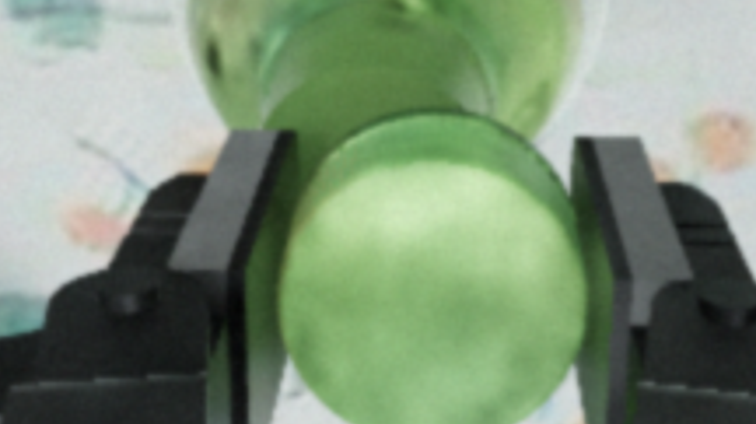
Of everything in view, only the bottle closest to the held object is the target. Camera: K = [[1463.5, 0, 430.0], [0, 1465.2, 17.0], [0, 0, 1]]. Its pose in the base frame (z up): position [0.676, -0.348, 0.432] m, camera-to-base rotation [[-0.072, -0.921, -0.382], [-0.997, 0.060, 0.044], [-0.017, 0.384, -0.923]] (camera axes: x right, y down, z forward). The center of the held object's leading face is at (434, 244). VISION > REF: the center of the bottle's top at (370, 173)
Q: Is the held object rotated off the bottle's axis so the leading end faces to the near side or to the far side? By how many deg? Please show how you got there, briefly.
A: If it were straight, the held object would be seen about 31° from end-on
It's seen about 21° from end-on
Its back end leans 31 - 21 = 10° to the near side, so its leading end points to the far side
Answer: 10° to the far side

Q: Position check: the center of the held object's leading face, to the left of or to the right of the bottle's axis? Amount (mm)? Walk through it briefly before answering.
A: Leading end at (434, 244), bottle at (370, 173)
Gap along the axis ≈ 4.5 mm
Pushed straight on, it lands at (434, 222)
Its miss has a component of 68.1 px right
Scale that way ≈ 9.26 px/mm
Offset = 68.1 / 9.26 = 7.4 mm
Answer: 7.4 mm right

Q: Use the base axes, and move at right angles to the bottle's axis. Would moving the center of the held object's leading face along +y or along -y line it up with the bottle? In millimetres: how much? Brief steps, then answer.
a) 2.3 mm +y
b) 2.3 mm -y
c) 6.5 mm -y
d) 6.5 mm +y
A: Move right ≈ -7.3 mm, along [-0.14, -0.99, 0.00]
Move to the far side ≈ -5.5 mm, along [-0.99, 0.14, 0.00]
y: -7.3 × -0.99 + -5.5 × 0.14 = 6.5 mm
Answer: d

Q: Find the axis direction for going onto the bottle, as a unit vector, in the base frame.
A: [0.00, 0.00, -1.00]

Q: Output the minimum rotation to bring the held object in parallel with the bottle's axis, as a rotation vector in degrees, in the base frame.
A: [-1, -10, 0]

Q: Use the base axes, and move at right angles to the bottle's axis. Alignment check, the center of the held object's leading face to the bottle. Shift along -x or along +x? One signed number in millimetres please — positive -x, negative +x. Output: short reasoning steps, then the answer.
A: Move right ≈ -7.3 mm, along [-0.14, -0.99, 0.00]
Move to the far side ≈ -5.5 mm, along [-0.99, 0.14, 0.00]
x: -7.3 × -0.14 + -5.5 × -0.99 = 6.5 mm
Answer: -6.5

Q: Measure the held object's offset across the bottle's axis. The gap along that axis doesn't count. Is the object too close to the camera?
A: No.

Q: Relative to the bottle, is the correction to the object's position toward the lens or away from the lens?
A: Toward the lens

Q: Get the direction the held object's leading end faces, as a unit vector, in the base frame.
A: [-0.18, 0.02, -0.98]

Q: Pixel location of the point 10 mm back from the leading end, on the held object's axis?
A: (433, 281)

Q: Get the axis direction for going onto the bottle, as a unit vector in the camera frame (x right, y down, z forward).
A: [0.02, -0.38, 0.92]

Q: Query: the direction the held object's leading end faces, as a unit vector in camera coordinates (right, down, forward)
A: [0.01, -0.21, 0.98]

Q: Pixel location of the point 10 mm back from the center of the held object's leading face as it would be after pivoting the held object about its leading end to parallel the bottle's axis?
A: (432, 297)

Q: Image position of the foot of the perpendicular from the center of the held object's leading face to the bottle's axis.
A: (367, 194)
